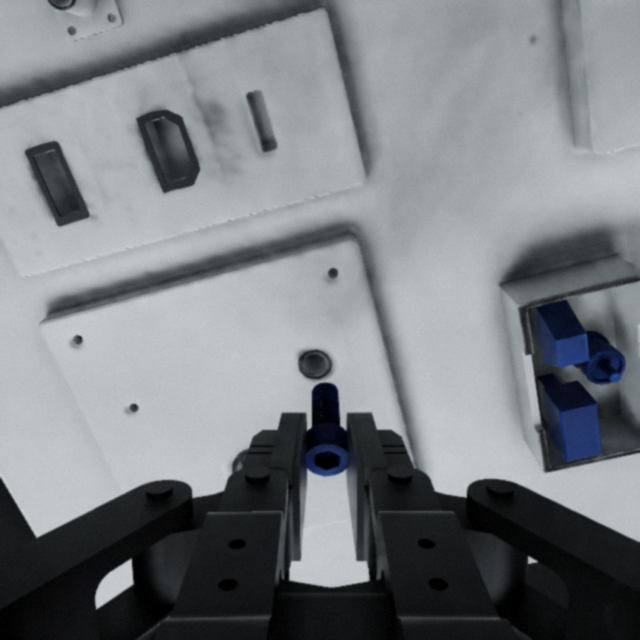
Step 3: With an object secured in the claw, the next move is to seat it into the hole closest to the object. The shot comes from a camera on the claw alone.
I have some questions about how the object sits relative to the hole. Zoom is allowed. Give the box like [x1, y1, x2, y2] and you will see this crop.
[260, 330, 420, 490]
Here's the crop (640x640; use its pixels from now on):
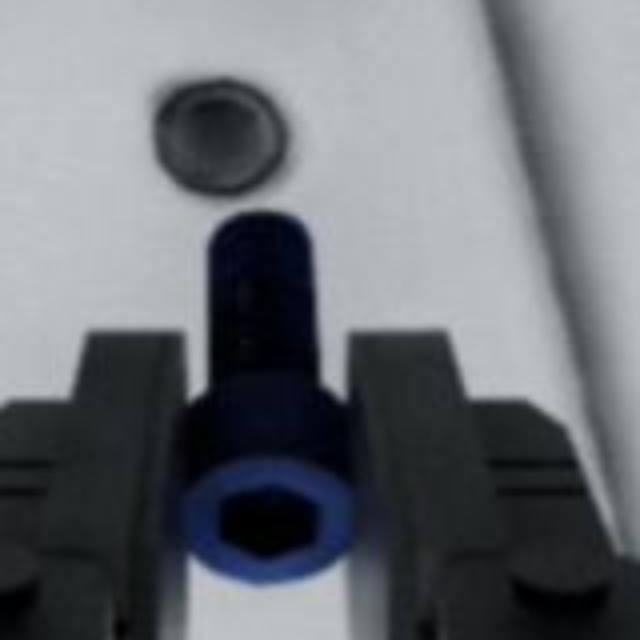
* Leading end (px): (259, 245)
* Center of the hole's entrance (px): (219, 138)
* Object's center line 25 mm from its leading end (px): (268, 489)
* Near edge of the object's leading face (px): (260, 204)
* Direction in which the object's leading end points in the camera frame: [-0.02, -0.56, 0.83]
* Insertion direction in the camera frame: [0.00, -0.38, 0.93]
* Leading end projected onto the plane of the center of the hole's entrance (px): (258, 119)
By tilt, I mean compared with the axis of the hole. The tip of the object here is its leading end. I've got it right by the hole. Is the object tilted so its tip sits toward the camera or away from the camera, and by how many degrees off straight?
Tip toward the camera, 11.7°
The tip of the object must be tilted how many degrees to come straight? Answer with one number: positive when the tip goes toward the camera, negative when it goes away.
-11.7°
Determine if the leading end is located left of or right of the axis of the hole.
Right
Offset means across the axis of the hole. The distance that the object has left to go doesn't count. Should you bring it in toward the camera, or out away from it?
Out away from it
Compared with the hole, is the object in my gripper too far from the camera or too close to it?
It's too close to the camera.
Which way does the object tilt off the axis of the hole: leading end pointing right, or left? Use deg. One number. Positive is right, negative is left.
-1.2
